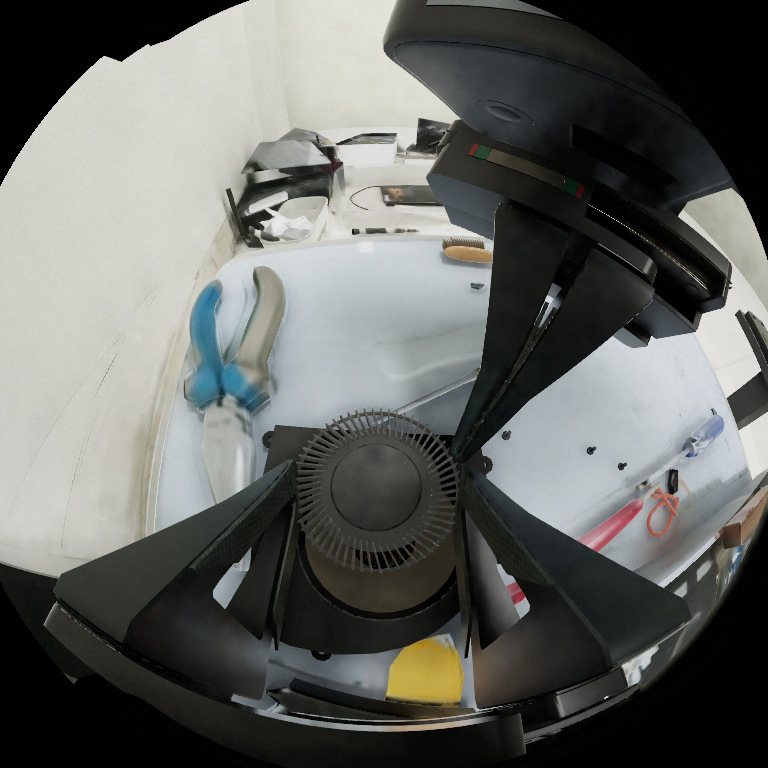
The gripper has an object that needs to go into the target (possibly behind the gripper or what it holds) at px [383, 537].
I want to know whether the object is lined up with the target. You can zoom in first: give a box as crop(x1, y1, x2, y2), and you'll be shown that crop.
crop(100, 290, 570, 760)
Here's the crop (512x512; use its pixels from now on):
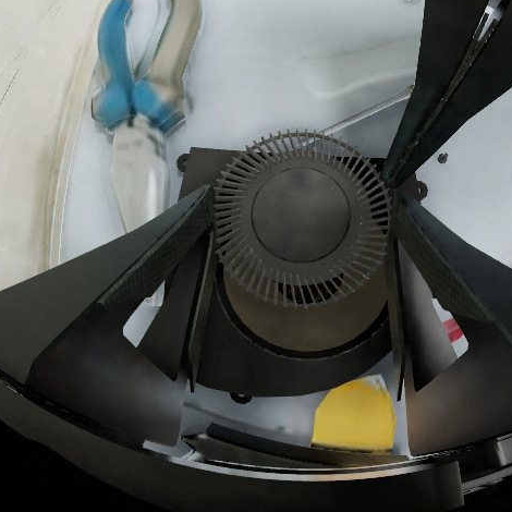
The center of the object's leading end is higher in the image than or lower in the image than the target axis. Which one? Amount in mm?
higher, 17.5 mm
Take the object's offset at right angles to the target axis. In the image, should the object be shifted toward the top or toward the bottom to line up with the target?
Toward the bottom
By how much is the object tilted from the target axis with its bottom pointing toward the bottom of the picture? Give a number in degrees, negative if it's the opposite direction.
0
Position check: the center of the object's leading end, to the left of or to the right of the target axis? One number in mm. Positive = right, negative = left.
-2.4
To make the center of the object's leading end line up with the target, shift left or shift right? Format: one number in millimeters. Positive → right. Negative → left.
2.4
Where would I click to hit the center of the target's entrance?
(308, 270)
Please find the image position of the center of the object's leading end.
(300, 216)
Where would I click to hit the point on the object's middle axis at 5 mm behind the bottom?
(300, 213)
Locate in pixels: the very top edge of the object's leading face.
(301, 133)
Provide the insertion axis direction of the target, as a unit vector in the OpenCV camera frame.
[-0.01, 0.50, 0.87]
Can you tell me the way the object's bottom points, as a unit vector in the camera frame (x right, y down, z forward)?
[-0.01, 0.50, 0.87]
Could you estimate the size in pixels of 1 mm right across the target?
3.2
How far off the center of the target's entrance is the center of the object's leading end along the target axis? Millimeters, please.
Unclear when looking along the axis: about 0 to 7 mm. A look from the side would help.
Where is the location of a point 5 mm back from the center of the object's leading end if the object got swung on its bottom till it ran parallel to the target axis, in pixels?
(300, 213)
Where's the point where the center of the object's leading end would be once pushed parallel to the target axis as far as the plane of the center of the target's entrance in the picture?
(301, 217)
